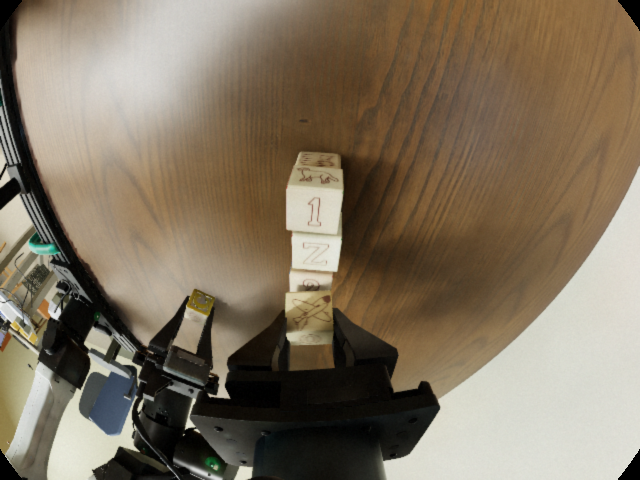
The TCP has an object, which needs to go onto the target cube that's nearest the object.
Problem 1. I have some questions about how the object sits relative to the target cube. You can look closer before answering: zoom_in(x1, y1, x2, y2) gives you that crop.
zoom_in(270, 250, 380, 360)
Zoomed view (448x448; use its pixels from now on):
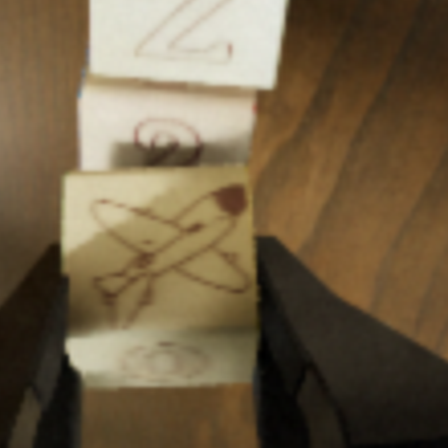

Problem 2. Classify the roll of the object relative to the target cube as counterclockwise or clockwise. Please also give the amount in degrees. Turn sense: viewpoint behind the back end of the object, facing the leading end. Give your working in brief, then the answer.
Across its leading end, its midline runs from (74, 205) to (245, 200)
Matched to the target cube, that would run from (73, 203) to (245, 202)
So it's rolled about 4° counterclockwise
=> 4 degrees counterclockwise

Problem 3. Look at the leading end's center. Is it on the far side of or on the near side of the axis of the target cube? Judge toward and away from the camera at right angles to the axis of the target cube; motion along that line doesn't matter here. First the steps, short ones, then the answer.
Leading end at (159, 203), target cube at (164, 159)
Gap along the axis ≈ 5.2 mm
Pushed straight on, it lands at (162, 180)
Its miss has a component of 21.4 px to the far side
Scale that way ≈ 3.46 px/mm
Offset = 21.4 / 3.46 = 6.2 mm
=> far side

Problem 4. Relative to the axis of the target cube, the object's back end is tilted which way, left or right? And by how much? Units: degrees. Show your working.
Leading end at (159, 203)
20 mm back along its center line: (162, 308)
If it were straight, that would be at (149, 299)
The difference has a component of 14.0 px right
At about 6.01 px/mm, that's 14.0 / 6.01 = 2.3 mm
Its back end leans asin(2.3 / 20) = 7° that way, so its leading end points left
=> 7 degrees right

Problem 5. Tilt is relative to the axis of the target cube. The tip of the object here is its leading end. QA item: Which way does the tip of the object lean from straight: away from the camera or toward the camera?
The tip leans 10° toward the camera.

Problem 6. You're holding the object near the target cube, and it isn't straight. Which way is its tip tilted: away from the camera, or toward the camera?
toward

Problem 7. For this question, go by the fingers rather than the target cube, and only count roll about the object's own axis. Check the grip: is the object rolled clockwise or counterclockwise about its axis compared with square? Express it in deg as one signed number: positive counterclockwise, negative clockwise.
1

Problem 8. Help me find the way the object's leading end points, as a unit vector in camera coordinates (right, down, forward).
[-0.04, -0.77, 0.64]

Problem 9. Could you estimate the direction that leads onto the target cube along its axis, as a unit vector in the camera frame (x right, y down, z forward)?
[0.06, -0.65, 0.76]

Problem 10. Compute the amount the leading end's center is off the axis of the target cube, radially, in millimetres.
6.2
